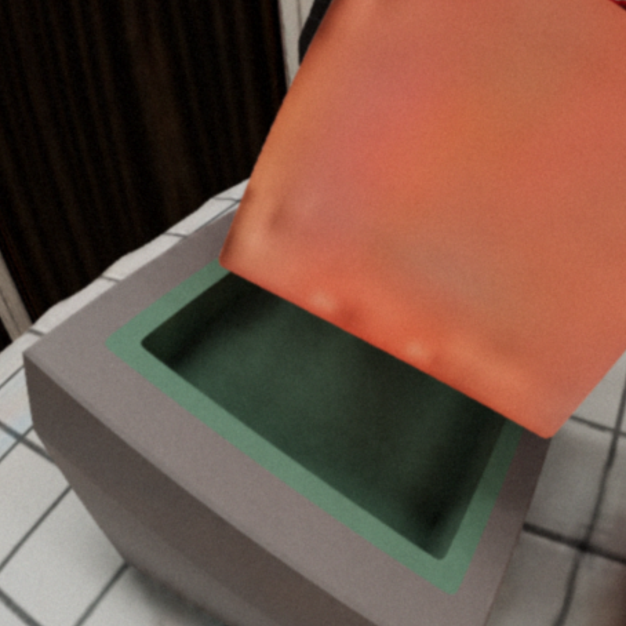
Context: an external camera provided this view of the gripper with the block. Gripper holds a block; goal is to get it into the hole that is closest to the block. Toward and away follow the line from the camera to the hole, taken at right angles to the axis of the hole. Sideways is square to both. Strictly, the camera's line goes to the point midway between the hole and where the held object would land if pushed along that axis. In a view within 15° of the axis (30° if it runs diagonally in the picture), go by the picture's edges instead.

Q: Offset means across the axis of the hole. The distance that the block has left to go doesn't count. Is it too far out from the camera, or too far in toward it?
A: Too far out from the camera, 14.7 mm.

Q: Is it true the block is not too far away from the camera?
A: No

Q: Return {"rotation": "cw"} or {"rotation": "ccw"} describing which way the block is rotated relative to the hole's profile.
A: {"rotation": "ccw"}

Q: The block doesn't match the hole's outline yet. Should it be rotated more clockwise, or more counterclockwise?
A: It should be rotated more clockwise.

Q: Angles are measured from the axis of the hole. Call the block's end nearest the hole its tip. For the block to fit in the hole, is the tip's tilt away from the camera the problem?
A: No

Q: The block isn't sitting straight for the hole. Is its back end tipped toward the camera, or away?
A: Away
